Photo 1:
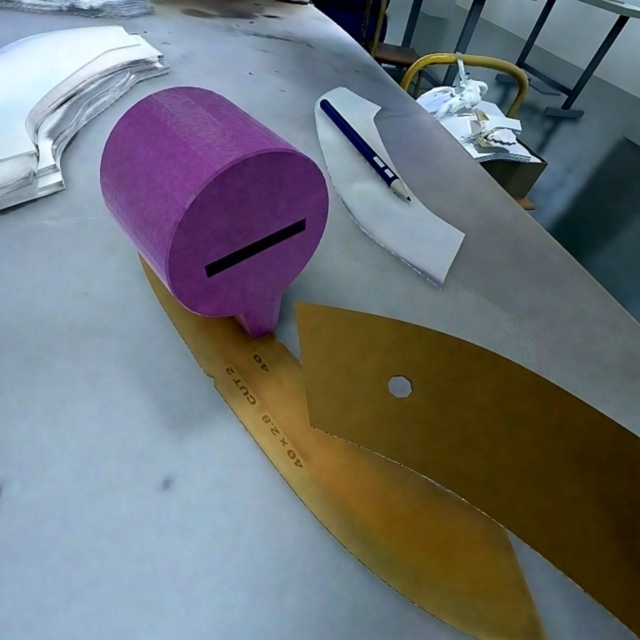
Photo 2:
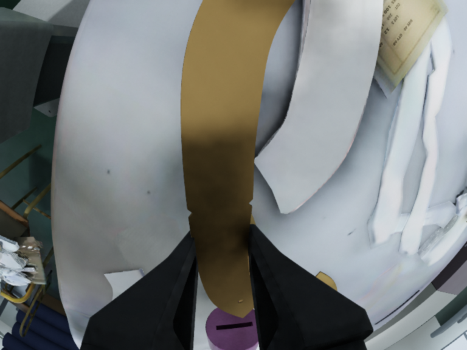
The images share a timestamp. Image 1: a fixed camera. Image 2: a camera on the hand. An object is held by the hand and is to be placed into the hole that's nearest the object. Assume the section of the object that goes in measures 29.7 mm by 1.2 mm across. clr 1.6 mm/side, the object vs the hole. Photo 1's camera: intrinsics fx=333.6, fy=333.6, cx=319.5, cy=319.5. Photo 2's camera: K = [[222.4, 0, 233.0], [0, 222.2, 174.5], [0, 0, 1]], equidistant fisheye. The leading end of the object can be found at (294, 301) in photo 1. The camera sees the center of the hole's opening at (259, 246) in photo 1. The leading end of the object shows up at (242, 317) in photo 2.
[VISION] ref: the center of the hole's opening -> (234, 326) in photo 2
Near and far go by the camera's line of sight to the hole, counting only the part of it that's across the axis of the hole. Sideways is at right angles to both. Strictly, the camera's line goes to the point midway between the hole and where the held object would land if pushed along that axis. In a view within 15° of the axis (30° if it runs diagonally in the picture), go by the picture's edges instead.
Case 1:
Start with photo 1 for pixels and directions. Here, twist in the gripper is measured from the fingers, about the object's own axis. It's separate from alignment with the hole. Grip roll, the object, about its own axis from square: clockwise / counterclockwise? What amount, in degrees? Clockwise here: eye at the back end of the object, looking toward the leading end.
Counterclockwise, 17°
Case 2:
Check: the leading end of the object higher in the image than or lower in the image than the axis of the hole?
Lower
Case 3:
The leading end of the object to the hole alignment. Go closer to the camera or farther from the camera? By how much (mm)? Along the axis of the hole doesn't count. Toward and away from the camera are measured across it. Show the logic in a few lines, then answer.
Photo 1: leading end at (294, 301), hole at (259, 246)
Photo 2: leading end at (242, 317), hole at (234, 326)
Let g be the gap along the axis, d the offset away from photo 1's camera, and s the offset downward in photo 1
s ≈ 3.9 mm
In photo 1 it looks 14.5 mm out along the axis: 0.78 g + 0.62 d - 0.02 s = 14.5
In photo 2 it looks 6.0 mm across the axis (right is positive): -0.65 d + 0.76 s = 6.0
Solving: g = 22.4 mm, d = -4.7 mm
Answer: Farther, 4.7 mm
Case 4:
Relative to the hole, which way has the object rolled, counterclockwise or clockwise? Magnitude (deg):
Counterclockwise, 11°
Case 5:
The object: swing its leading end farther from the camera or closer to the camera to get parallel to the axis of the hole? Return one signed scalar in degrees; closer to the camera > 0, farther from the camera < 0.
-1
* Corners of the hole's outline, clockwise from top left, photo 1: (204, 266), (306, 217), (305, 229), (207, 278)
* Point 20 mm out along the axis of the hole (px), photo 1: (306, 290)
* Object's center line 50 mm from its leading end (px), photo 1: (469, 475)
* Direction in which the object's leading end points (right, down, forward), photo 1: [-0.66, -0.65, 0.37]
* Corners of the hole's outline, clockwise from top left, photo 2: (216, 325), (252, 321), (253, 325), (216, 330)
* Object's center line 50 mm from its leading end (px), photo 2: (246, 285)
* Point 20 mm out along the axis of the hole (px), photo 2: (235, 317)
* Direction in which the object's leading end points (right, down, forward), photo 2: [-0.01, 0.89, 0.46]
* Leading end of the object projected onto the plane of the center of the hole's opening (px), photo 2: (241, 327)
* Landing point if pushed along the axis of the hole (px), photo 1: (241, 248)
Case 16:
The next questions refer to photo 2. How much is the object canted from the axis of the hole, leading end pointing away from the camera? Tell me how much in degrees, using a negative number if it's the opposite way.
-1
